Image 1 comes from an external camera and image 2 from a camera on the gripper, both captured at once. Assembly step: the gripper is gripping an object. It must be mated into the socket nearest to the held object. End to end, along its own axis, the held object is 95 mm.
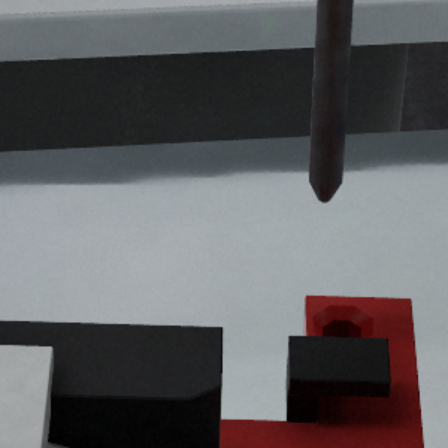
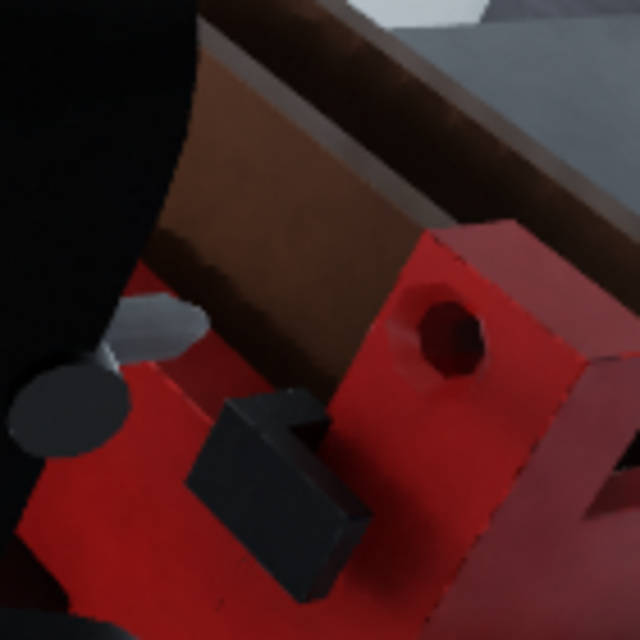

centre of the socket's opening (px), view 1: [343, 325]
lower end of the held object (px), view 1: [324, 200]
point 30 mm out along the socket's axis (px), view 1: [354, 200]
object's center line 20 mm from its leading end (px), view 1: [329, 110]
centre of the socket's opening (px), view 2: [437, 342]
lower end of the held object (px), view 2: [201, 321]
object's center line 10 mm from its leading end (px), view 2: [120, 331]
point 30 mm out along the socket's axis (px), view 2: [216, 376]
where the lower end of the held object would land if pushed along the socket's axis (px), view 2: [407, 292]
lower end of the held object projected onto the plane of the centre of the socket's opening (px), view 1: [315, 317]
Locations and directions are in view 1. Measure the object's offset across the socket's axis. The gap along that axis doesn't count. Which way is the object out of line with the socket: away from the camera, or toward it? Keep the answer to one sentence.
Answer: It is out of line away from the camera.
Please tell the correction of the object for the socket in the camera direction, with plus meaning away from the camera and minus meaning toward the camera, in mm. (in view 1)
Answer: -2 mm
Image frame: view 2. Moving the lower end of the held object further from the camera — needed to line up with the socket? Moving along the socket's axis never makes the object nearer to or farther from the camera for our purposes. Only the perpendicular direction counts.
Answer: no
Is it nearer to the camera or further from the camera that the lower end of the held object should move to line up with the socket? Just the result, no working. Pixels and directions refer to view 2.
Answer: nearer
